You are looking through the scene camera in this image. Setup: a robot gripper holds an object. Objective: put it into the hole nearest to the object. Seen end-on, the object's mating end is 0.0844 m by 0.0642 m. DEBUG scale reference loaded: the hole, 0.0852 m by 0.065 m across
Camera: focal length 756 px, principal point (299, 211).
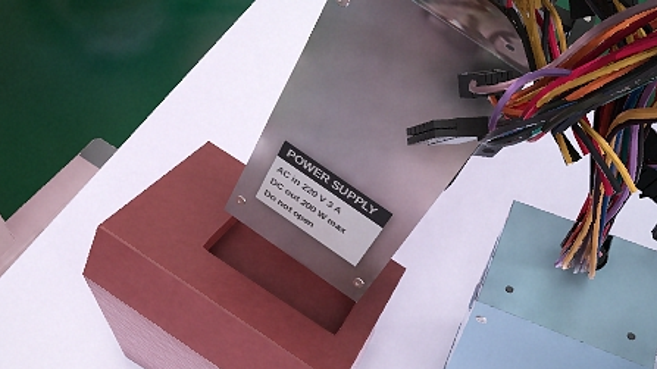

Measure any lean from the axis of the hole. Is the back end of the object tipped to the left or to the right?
right
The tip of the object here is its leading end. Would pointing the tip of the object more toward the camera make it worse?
No
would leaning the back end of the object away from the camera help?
yes
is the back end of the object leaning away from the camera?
no
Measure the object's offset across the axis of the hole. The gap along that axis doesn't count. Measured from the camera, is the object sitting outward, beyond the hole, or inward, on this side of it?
Outward
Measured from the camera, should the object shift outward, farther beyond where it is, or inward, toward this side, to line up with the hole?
Inward
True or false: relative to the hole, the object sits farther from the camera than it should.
True
